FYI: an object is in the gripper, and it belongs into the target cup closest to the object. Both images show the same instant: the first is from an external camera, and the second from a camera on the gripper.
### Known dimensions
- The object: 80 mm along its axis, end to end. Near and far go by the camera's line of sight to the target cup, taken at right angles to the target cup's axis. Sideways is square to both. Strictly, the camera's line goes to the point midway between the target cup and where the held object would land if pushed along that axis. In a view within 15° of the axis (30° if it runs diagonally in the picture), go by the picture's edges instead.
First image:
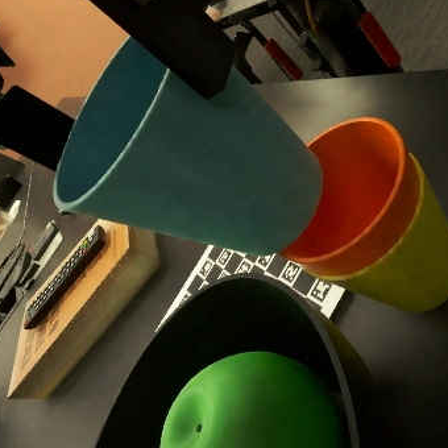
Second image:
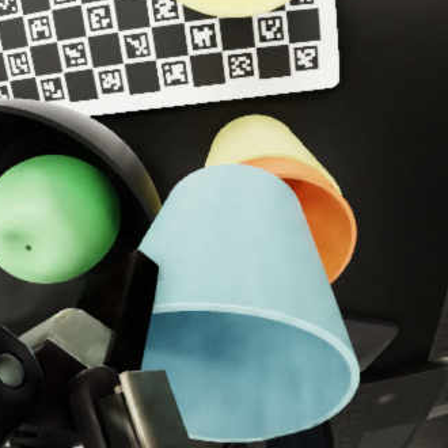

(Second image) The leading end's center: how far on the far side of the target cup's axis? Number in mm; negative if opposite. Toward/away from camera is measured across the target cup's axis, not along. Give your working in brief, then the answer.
The second image: leading end at x=233, y=221, target cup at x=273, y=248
The first image: leading end at x=278, y=201, target cup at x=328, y=185
Let g be the gap along the axis, d the offset away from the second image's camera, and s the offset to the right in the second image
s ≈ -15.6 mm
In the second image it looks -14.6 mm out along the axis: 0.62 g + 0.78 d + 0.05 s = -14.6
In the first image it looks 13.2 mm out along the axis: 0.8 g - 0.57 d + 0.2 s = 13.2
Solving: g = 5.0 mm, d = -21.7 mm
=> -21.7

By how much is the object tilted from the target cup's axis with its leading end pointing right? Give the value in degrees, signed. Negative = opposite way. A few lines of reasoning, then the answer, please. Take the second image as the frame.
Leading end at x=233, y=221
50 mm back along its center line: x=224, y=312
If it were straight, that would be at x=238, y=306
The difference has a component of 15.2 px left
At about 3.12 px/mm, that's 15.2 / 3.12 = 4.9 mm
Its back end leans asin(4.9 / 50) = 6° that way, so its leading end points right
=> +6

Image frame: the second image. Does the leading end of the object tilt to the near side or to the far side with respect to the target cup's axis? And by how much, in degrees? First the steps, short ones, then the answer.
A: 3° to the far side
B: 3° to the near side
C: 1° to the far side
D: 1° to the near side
Leading end at x=233, y=221
50 mm back along its center line: x=224, y=312
If it were straight, that would be at x=238, y=306
The difference has a component of 5.7 px to the far side
At about 2.1 px/mm, that's 5.7 / 2.1 = 2.7 mm
Its back end leans asin(2.7 / 50) = 3° that way, so its leading end points to the near side
=> B

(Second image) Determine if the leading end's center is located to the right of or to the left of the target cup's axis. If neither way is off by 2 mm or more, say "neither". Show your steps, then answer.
Leading end at x=233, y=221, target cup at x=273, y=248
Gap along the axis ≈ 5.0 mm
Pushed straight in, it lands at x=232, y=214
Its miss has a component of 35.7 px left
Scale that way ≈ 2.29 px/mm
Offset = 35.7 / 2.29 = 15.6 mm
=> left

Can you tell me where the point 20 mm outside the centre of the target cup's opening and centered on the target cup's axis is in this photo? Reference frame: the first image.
x=300, y=160

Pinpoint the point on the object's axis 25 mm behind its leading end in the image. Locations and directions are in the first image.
x=238, y=178

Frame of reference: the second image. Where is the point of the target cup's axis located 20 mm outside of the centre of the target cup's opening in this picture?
x=278, y=277

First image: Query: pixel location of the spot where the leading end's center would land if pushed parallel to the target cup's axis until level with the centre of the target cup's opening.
x=285, y=206

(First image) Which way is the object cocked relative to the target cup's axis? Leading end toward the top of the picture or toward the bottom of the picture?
up

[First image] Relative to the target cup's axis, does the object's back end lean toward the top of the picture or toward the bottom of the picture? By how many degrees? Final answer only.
down, 5°
